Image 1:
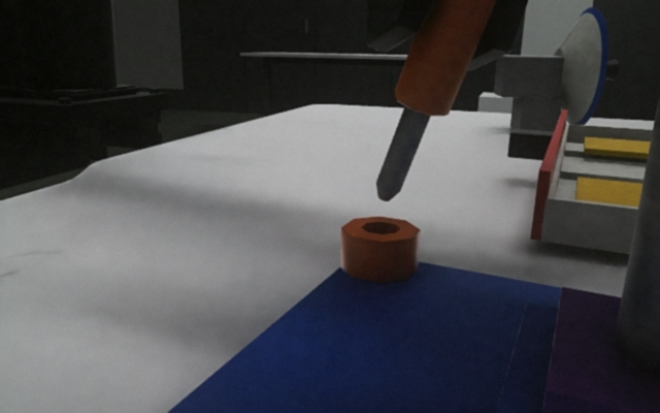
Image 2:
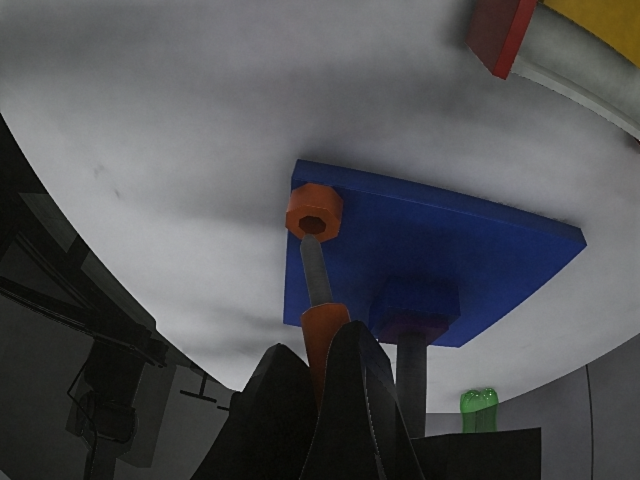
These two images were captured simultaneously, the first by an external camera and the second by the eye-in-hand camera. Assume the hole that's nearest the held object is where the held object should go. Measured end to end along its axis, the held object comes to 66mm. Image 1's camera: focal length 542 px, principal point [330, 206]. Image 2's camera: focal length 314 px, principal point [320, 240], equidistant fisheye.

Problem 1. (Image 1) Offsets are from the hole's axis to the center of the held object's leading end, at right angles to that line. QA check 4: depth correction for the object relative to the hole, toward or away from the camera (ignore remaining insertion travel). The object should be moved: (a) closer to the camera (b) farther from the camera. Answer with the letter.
a
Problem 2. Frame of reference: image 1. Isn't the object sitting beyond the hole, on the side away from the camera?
Yes
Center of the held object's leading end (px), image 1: [383, 198]
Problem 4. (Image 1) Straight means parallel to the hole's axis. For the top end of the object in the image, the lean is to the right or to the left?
right
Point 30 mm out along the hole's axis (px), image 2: [298, 298]
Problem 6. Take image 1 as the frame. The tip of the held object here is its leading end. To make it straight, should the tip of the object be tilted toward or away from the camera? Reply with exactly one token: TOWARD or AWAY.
TOWARD
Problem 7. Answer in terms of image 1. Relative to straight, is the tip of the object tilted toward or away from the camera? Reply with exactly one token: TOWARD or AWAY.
AWAY
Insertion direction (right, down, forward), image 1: [-0.02, 0.96, 0.28]
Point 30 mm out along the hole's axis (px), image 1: [385, 117]
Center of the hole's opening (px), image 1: [380, 227]
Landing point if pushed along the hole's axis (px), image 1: [382, 224]
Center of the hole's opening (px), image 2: [312, 225]
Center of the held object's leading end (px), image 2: [308, 236]
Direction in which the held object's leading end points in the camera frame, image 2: [-0.19, -0.83, 0.52]
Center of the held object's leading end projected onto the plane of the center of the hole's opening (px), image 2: [311, 220]
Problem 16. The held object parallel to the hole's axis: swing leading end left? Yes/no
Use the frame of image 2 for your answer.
No
